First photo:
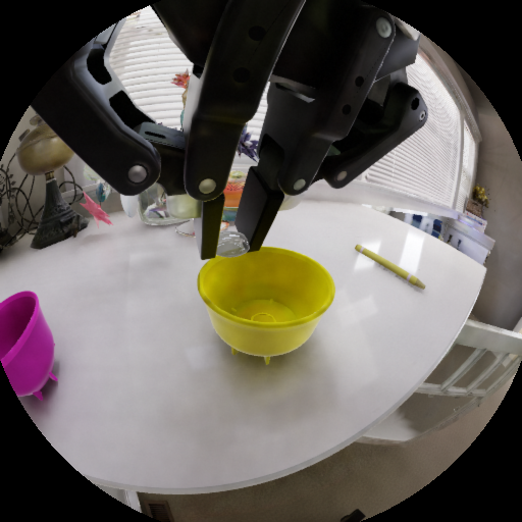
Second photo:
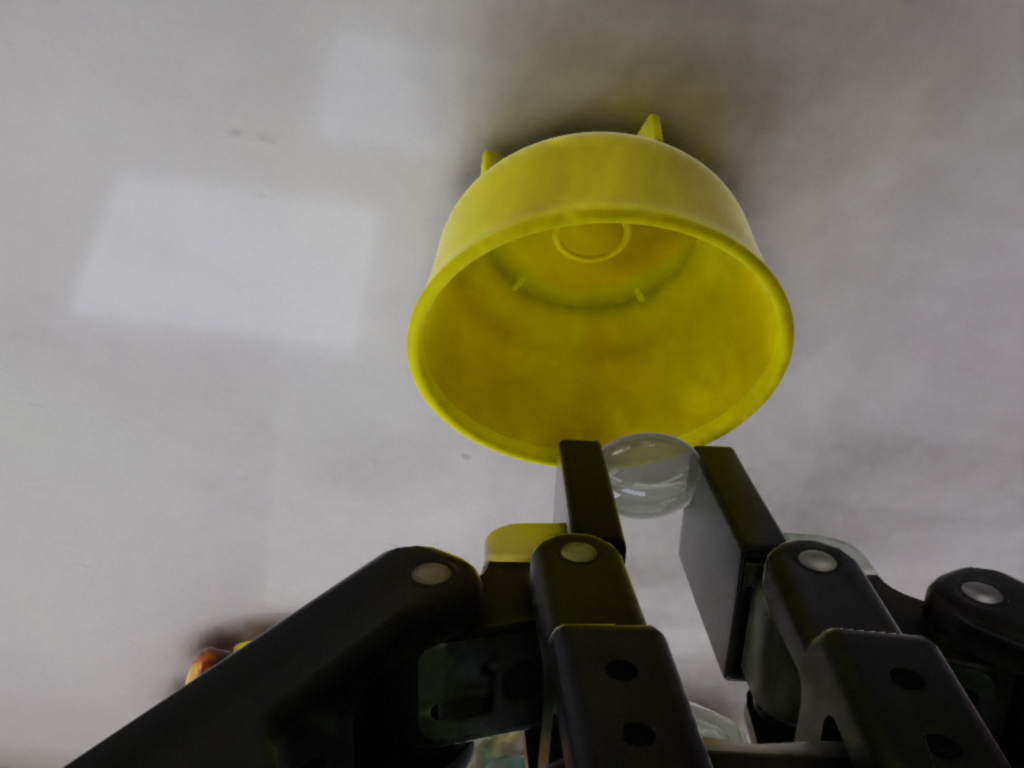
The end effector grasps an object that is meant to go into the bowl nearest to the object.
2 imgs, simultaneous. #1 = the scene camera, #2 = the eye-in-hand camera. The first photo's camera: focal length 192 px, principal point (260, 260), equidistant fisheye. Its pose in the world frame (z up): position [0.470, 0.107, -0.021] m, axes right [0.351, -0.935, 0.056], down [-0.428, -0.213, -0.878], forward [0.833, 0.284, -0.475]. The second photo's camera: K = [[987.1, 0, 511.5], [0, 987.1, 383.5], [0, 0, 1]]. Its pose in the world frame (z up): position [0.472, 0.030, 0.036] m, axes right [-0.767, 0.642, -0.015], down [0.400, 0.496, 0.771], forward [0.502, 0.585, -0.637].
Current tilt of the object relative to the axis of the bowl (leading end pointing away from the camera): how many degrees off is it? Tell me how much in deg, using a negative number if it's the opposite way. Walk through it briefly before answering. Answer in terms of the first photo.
If it were straight, the object would be seen about 65° from end-on
It's seen about 62° from end-on
Its back end leans 65 - 62 = 3° toward the camera, so its leading end points away from the camera
So: 3

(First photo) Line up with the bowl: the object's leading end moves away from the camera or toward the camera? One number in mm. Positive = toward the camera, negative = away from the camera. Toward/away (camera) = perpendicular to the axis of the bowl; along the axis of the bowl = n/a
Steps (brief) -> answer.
The first photo: leading end at (229, 249), bowl at (267, 273)
The second photo: leading end at (644, 462), bowl at (598, 361)
Let g be the gap along the axis, d the offset away from the first photo's camera, and s the offset to the right in the first photo
s ≈ -17.4 mm
In the first photo it looks 10.1 mm out along the axis: 0.85 g + 0.53 d + 0.07 s = 10.1
In the second photo it looks 6.8 mm across the axis (right is positive): -0.54 d - 0.84 s = 6.8
Solving: g = 4.3 mm, d = 14.5 mm
So: 14.5

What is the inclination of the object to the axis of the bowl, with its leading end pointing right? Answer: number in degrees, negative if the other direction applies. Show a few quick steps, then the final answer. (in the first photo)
Leading end at (229, 249)
10 mm back along its center line: (229, 230)
If it were straight, that would be at (229, 230)
The difference has a component of 0.6 px right
At about 2.15 px/mm, that's 0.6 / 2.15 = 0.3 mm
Its back end leans asin(0.3 / 10) = 2° that way, so its leading end points left
So: -2
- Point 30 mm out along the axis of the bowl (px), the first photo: (272, 204)
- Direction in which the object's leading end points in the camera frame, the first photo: [-0.09, 0.85, 0.52]
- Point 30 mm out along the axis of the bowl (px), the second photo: (607, 528)
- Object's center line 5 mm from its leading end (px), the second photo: (646, 485)
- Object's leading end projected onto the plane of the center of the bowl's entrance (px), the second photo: (642, 442)
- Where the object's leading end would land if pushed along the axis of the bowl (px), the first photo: (229, 257)
